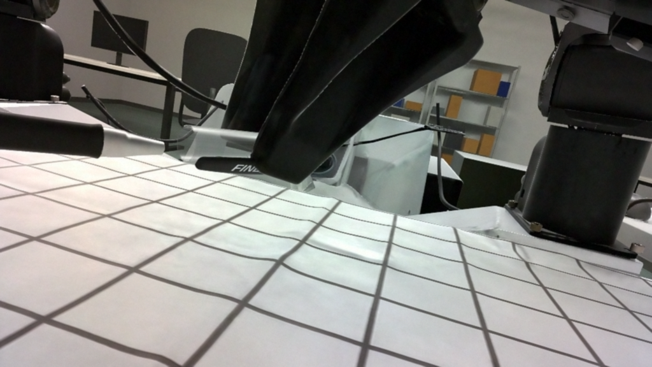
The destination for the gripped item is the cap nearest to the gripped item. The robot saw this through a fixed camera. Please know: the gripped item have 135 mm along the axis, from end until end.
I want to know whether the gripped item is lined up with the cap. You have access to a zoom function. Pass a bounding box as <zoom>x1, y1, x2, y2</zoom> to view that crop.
<zoom>50, 40, 230, 220</zoom>
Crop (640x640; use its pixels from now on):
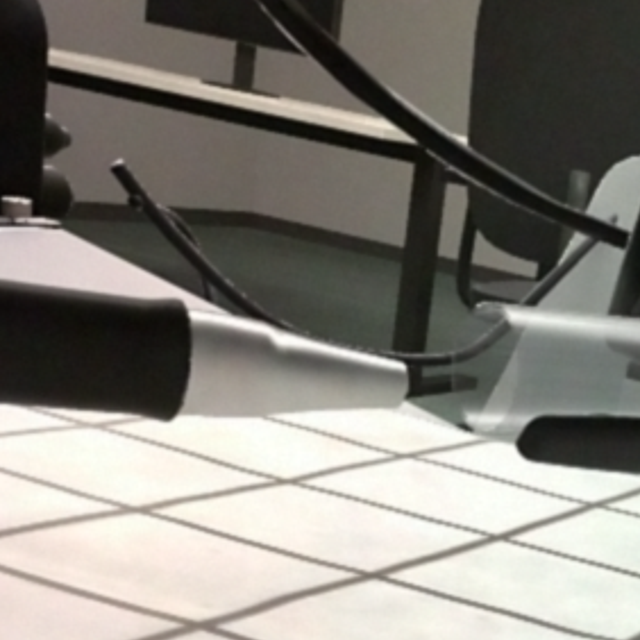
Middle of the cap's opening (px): [484, 368]
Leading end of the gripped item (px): [403, 385]
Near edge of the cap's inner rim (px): [517, 370]
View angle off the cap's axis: 60°
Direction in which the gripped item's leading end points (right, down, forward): [0.77, 0.05, 0.64]
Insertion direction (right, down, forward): [0.65, -0.01, 0.76]
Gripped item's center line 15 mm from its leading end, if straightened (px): [193, 373]
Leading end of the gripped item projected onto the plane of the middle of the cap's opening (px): [430, 386]
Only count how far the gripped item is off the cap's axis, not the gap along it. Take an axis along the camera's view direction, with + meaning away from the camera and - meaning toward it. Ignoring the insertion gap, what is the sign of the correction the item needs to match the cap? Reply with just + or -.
-
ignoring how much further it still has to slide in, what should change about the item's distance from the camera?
make it closer
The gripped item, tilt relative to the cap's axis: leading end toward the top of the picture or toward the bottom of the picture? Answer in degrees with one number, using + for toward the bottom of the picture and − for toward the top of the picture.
+3
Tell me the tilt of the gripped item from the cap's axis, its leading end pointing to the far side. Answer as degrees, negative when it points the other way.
-10
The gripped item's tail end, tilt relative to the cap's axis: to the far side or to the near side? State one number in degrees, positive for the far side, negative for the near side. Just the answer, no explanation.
+10
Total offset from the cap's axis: 8.0 mm
